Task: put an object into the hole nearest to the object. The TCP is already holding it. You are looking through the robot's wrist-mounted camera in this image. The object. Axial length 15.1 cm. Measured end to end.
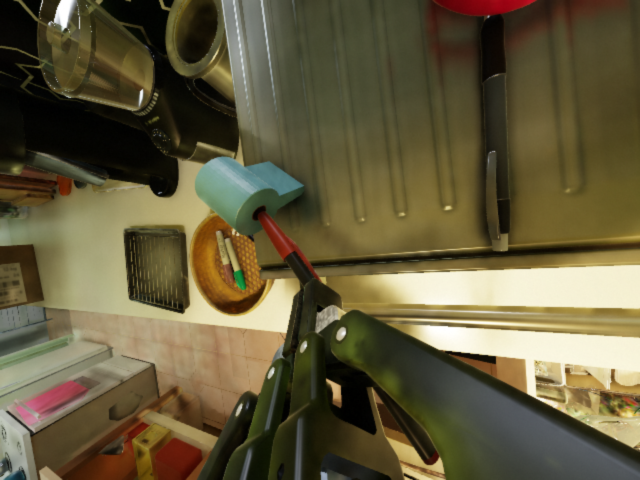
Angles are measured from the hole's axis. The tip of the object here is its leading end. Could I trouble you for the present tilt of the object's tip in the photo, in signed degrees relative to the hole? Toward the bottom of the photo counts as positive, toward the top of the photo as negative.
-13.5°
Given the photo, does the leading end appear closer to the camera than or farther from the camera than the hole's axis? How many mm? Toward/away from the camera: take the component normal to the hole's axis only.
closer, 1.7 mm
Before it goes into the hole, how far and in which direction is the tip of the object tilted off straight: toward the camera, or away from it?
2.8° away from the camera
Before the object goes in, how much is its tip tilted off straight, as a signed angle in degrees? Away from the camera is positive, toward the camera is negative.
+2.8°
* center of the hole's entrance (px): (259, 213)
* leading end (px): (261, 214)
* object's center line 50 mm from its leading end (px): (302, 273)
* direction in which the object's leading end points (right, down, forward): [-0.59, -0.74, 0.33]
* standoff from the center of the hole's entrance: 3.1 mm
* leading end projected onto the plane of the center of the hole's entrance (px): (258, 212)
